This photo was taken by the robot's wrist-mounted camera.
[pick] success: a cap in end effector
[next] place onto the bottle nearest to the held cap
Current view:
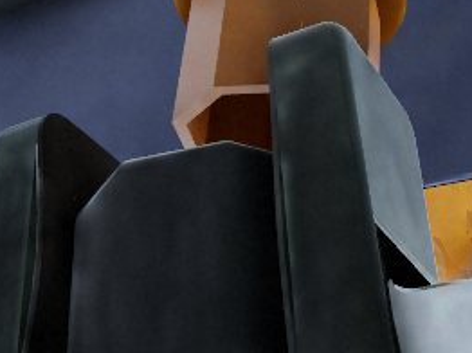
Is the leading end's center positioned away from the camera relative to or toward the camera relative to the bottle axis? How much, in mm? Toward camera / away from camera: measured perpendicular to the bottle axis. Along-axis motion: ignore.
toward, 2.8 mm
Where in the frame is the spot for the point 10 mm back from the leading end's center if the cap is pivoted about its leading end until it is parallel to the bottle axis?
(202, 304)
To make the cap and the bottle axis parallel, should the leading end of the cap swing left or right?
right
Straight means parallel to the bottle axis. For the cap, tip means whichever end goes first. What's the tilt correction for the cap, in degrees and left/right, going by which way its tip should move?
8° right
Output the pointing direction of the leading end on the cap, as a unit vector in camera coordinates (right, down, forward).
[-0.04, -0.77, 0.64]
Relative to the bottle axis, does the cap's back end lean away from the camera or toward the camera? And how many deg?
toward, 1 degree
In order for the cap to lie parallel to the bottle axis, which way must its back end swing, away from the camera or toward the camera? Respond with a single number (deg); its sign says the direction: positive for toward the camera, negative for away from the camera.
-1
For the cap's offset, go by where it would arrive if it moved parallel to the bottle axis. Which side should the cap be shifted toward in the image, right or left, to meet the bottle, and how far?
Right, 5.4 mm
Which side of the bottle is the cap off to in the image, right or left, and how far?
Left, 5.4 mm
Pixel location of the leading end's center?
(214, 208)
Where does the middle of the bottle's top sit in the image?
(275, 140)
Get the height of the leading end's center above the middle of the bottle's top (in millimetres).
10.2 mm
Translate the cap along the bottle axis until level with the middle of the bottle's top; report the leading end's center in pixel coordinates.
(225, 120)
